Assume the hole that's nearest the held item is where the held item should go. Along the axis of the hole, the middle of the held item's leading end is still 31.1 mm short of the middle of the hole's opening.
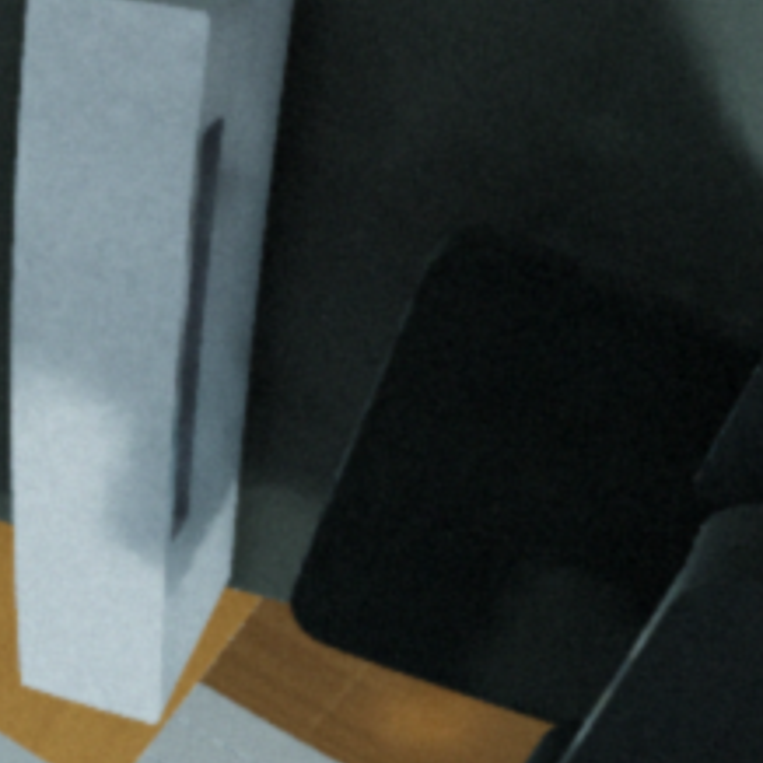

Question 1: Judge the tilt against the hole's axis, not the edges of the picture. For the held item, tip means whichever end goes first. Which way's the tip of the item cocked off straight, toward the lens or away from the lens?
Toward
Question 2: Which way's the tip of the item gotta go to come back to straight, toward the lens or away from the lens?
Away
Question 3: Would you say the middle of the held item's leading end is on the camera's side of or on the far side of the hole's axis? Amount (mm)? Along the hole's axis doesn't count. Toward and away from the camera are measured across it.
Unclear from this view: probably between 18.0 mm to the camera's side and 8.0 mm to the camera's side. I'd look again from closer, or from another side.
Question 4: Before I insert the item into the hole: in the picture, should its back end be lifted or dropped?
Lifted
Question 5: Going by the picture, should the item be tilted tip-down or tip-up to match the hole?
tip-down
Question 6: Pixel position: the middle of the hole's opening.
[193, 343]
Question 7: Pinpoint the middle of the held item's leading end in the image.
[354, 434]
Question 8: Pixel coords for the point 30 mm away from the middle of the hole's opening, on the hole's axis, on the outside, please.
[368, 383]
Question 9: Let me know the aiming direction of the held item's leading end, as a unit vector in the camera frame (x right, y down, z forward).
[-0.92, -0.38, -0.07]
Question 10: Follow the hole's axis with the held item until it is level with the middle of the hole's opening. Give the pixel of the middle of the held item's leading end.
[158, 389]
